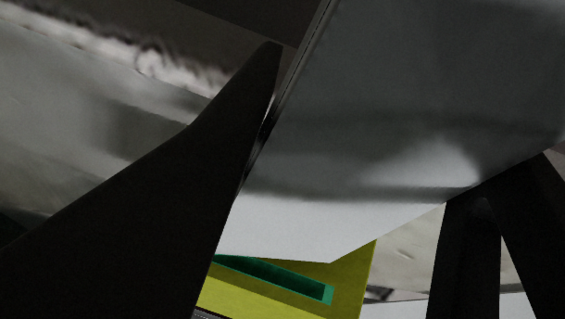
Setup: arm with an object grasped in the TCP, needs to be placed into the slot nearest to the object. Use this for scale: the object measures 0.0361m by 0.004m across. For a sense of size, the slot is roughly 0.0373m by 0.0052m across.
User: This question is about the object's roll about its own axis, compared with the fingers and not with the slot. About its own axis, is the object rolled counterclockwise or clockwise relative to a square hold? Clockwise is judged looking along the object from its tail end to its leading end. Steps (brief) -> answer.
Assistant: Across its leading end, its midline runs from x=207, y=245 to x=329, y=256
Square in the fingers, that would run from x=209, y=232 to x=328, y=269
So it's rolled about 13° counterclockwise
=> Counterclockwise
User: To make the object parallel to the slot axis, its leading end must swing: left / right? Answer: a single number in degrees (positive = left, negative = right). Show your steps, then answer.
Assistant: Leading end at x=269, y=251
50 mm back along its center line: x=310, y=214
If it were straight, that would be at x=326, y=195
The difference has a component of 16.2 px left
At about 4.41 px/mm, that's 16.2 / 4.41 = 3.7 mm
Its tail end leans asin(3.7 / 50) = 4° that way, so its leading end points right
=> +4
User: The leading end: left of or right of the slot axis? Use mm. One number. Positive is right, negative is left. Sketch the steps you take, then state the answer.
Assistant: Leading end at x=269, y=251, slot at x=267, y=272
Gap along the axis ≈ 11.2 mm
Pushed straight in, it lands at x=260, y=259
Its miss has a component of 7.2 px left
Scale that way ≈ 3.2 px/mm
Offset = 7.2 / 3.2 = 2.2 mm
=> -2.2
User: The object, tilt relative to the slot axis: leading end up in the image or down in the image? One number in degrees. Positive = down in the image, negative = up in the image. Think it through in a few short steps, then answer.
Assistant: Leading end at x=269, y=251
50 mm back along its center line: x=310, y=214
If it were straight, that would be at x=326, y=195
The difference has a component of 19.9 px down in the image
At about 4.41 px/mm, that's 19.9 / 4.41 = 4.5 mm
Its tail end leans asin(4.5 / 50) = 5° that way, so its leading end points up in the image
=> -5
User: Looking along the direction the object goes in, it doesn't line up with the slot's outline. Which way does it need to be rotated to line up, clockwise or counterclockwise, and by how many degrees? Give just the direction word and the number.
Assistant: clockwise 15
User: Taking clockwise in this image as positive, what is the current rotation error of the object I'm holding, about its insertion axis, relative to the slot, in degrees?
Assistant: -15°
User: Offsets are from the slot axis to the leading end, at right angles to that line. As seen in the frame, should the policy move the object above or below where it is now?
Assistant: Below
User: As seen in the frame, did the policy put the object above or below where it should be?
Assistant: Above
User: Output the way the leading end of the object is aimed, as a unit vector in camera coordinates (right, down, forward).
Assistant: [-0.19, 0.30, 0.93]
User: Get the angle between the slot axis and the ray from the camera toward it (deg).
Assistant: 19°
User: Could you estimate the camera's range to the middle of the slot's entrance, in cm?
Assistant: 19.3 cm
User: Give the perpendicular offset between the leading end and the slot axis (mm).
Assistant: 4.3 mm
